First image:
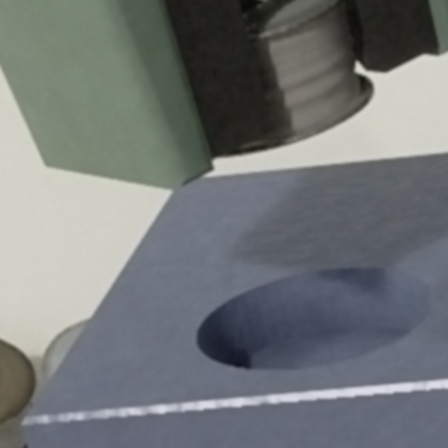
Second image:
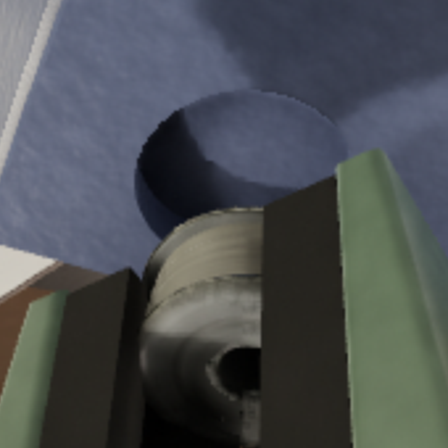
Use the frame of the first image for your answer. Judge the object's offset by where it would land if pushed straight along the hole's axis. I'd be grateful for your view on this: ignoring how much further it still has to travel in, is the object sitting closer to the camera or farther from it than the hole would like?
farther
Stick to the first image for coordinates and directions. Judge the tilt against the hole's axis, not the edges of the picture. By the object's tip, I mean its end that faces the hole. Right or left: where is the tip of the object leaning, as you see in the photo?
right
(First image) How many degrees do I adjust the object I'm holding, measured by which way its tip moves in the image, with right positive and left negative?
-4°
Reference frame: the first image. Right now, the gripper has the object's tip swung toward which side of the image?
Right
